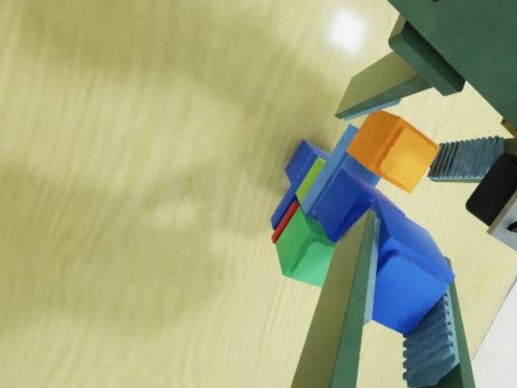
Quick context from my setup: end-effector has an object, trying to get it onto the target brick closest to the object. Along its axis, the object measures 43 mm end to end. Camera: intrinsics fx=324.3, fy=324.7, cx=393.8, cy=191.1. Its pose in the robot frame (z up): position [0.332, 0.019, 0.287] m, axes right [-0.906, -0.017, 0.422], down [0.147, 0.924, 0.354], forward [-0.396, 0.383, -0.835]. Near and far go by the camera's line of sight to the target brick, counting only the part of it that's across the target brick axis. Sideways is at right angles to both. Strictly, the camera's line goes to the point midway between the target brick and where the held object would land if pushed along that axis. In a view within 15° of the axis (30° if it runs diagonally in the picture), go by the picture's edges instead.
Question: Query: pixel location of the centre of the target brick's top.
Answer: (372, 230)

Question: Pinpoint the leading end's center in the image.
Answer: (383, 240)

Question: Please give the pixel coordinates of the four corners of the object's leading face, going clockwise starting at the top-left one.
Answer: (376, 197), (428, 230), (390, 278), (337, 250)

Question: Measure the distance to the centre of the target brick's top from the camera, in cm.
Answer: 17.5 cm

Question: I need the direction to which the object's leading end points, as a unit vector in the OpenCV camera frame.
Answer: [-0.18, -0.34, 0.92]

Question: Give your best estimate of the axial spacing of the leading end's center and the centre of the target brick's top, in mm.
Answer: 17.4 mm

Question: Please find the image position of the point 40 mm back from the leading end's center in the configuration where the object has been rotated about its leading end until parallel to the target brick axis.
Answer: (424, 290)

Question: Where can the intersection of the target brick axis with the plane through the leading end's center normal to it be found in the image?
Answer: (385, 247)

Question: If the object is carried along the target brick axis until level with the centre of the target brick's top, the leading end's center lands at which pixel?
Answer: (370, 224)

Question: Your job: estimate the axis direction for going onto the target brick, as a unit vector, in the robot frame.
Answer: [0.00, 0.00, -1.00]

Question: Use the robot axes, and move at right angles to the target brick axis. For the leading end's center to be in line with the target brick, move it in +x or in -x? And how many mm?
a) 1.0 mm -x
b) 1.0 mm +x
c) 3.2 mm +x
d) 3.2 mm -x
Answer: a

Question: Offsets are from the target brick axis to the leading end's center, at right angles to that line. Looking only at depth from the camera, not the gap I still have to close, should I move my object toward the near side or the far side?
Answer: Toward the far side.

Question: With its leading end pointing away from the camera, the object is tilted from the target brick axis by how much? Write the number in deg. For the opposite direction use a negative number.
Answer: 10

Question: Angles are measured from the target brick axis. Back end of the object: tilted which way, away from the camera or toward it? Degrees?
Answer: Toward the camera, 10°

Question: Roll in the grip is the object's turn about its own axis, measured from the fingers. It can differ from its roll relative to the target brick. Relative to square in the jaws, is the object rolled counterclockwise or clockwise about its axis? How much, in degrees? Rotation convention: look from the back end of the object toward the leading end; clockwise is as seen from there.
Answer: 0°

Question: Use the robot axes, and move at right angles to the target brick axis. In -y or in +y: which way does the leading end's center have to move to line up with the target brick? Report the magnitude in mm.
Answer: +y, 4.0 mm

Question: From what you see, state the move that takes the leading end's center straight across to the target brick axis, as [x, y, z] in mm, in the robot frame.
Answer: [-1.0, 4.0, 0.0]

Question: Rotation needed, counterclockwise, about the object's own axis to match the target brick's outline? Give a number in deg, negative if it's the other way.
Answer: 1

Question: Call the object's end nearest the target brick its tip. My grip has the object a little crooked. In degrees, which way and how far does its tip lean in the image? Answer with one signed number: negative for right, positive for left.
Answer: -11°

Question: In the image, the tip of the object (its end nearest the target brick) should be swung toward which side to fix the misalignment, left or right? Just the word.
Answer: left
